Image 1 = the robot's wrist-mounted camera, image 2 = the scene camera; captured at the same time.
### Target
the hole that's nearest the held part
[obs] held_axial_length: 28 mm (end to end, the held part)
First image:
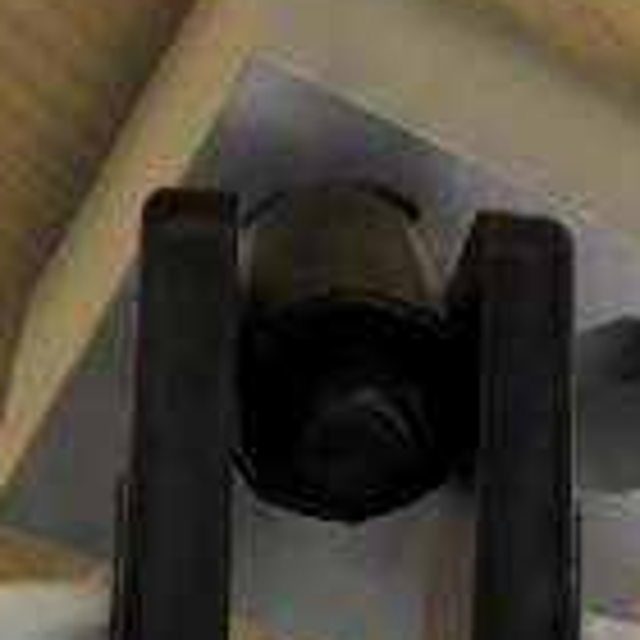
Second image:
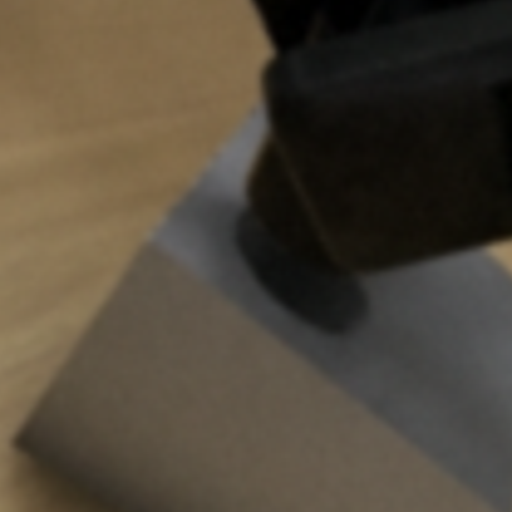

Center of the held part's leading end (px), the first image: (330, 278)
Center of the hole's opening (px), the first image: (336, 274)
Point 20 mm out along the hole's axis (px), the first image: (346, 407)
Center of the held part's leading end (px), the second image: (310, 224)
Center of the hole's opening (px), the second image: (306, 272)
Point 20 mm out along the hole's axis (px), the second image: (397, 161)
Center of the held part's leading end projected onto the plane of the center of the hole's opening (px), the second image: (279, 264)
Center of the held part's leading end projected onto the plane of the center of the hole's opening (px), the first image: (326, 234)

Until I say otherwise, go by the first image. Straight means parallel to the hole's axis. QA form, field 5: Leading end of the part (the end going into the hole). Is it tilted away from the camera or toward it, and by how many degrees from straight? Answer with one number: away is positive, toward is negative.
6°

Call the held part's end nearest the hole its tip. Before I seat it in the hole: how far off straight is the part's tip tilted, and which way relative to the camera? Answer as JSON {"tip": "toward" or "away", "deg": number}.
{"tip": "away", "deg": 6}

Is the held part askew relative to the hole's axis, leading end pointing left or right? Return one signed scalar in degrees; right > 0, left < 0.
-1

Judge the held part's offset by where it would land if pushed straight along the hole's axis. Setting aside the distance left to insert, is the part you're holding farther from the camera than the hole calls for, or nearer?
Nearer

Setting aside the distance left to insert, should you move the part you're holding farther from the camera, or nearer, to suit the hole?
Farther

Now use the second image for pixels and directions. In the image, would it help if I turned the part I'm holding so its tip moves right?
No

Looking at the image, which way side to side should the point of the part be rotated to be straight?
Left
